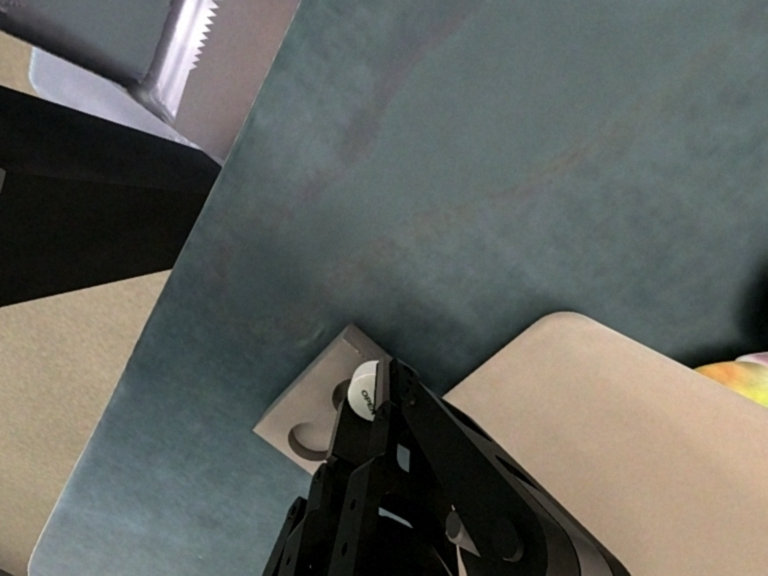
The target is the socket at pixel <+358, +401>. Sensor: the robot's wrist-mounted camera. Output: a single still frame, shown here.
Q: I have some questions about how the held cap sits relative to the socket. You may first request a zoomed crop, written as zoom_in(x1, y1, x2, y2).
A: zoom_in(300, 270, 490, 460)
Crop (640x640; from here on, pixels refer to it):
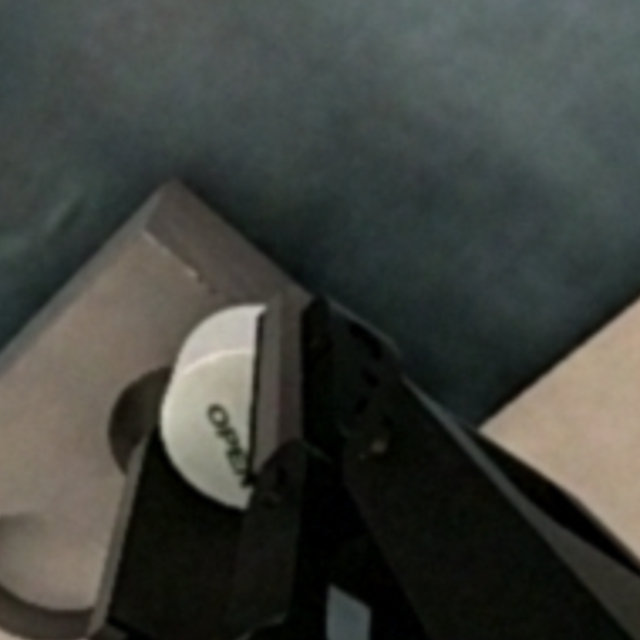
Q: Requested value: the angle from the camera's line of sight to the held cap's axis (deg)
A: 37.9°
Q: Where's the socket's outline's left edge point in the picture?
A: [108, 420]
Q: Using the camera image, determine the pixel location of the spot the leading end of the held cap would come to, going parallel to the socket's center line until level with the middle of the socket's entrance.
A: [266, 365]
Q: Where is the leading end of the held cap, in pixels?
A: [263, 382]
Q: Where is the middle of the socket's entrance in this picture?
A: [196, 442]
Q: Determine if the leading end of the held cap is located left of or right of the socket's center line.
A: right
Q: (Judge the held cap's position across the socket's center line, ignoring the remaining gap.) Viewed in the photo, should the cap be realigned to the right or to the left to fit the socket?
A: Left
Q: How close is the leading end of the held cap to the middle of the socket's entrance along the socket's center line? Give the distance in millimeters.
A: 4.7 mm
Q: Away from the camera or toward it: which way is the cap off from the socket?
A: toward
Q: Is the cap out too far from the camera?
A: No
